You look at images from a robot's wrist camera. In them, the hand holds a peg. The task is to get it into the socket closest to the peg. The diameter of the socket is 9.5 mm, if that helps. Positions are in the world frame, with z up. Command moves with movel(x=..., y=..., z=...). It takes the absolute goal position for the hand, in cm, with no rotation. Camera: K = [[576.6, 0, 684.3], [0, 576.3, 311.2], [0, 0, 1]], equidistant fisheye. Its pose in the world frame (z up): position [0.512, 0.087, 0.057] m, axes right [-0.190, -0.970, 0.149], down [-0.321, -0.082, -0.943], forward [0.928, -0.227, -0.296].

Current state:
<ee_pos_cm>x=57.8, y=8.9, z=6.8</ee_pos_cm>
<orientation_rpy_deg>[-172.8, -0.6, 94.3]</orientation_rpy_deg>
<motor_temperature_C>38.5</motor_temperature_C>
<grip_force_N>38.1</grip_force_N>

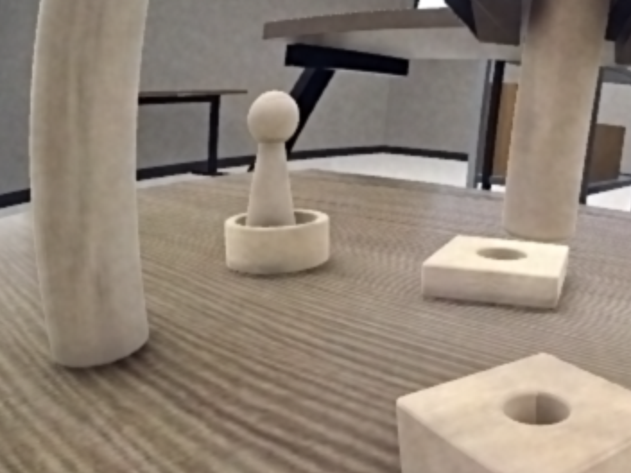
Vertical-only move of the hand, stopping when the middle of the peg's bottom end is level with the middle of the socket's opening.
movel(x=57.8, y=8.9, z=4.3)
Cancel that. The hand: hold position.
movel(x=57.8, y=8.9, z=6.8)
